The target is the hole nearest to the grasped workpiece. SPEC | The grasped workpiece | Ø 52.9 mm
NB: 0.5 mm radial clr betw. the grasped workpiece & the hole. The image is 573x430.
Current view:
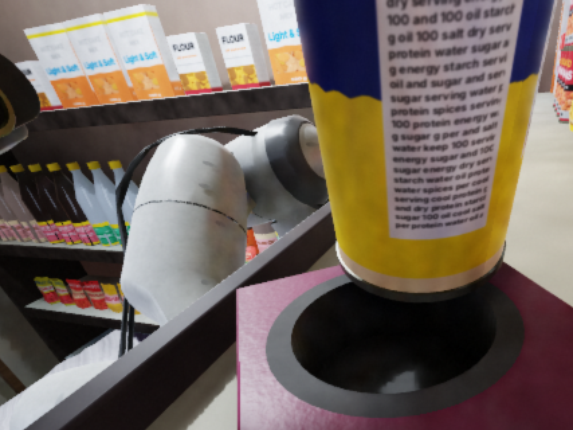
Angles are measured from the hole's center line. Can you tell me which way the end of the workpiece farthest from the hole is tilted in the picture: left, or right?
Right

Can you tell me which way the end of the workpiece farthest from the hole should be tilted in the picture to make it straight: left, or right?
Left

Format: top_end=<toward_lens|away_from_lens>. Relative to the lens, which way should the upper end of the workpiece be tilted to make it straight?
top_end=away_from_lens

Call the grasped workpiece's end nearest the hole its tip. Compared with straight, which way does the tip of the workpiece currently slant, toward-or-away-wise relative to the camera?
Away from the camera

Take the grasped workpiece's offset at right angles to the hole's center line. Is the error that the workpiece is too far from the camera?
Yes

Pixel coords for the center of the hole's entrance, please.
(392, 319)

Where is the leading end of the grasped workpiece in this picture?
(419, 244)

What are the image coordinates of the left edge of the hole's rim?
(293, 326)

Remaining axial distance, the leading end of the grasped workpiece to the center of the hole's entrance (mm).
8 mm

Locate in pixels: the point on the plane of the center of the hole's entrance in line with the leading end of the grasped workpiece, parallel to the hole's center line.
(420, 266)

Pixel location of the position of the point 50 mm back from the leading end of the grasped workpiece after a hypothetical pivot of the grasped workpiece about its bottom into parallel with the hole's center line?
(410, 53)
